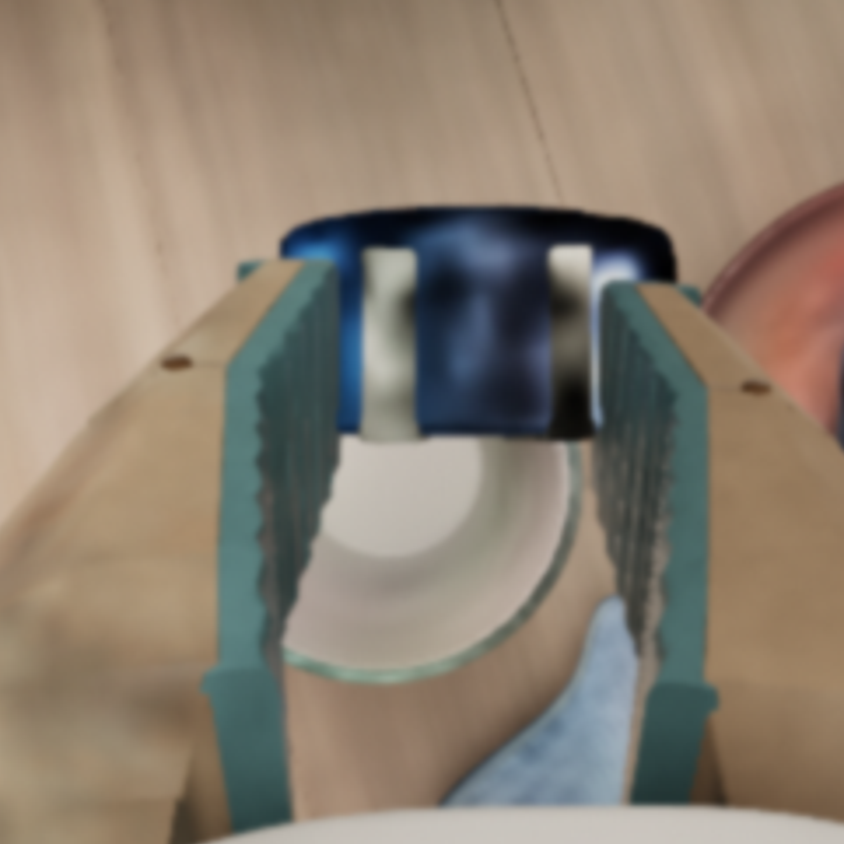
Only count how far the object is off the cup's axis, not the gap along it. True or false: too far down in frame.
False

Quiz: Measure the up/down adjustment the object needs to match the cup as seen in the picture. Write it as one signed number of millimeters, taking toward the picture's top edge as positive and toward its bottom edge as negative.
-27.2 mm

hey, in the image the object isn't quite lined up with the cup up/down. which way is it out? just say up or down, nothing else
up

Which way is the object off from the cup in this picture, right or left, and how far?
Right, 21.9 mm
